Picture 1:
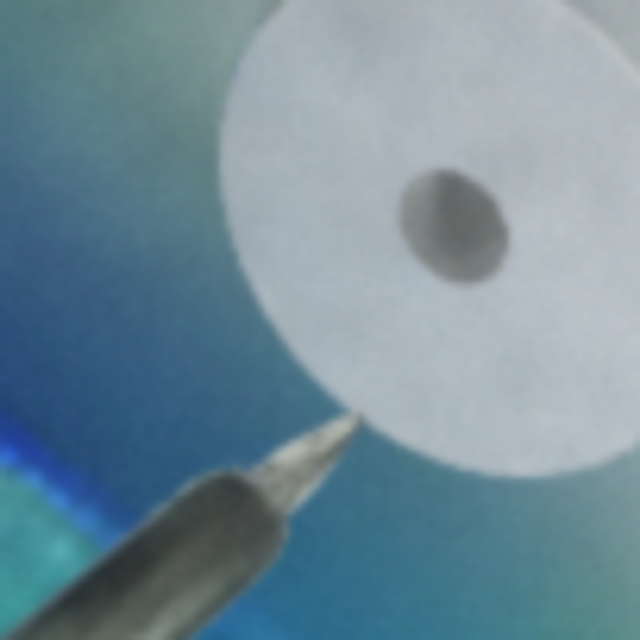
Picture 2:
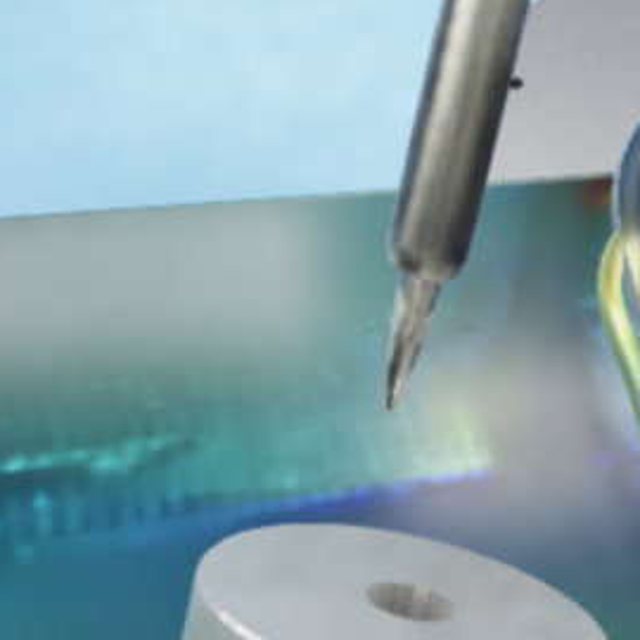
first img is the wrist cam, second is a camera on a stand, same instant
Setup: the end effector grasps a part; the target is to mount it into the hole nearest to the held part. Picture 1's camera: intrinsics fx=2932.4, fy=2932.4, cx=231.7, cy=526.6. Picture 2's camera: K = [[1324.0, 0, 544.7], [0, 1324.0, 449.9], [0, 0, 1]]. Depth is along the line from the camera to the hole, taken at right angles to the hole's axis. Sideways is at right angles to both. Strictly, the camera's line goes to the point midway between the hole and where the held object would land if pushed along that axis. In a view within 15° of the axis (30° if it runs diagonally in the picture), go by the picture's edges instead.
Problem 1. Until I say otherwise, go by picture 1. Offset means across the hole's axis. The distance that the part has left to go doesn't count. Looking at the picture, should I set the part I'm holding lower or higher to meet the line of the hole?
higher

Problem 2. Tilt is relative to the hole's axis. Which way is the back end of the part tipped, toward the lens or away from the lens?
Away from the lens

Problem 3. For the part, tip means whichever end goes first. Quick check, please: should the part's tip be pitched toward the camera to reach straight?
No
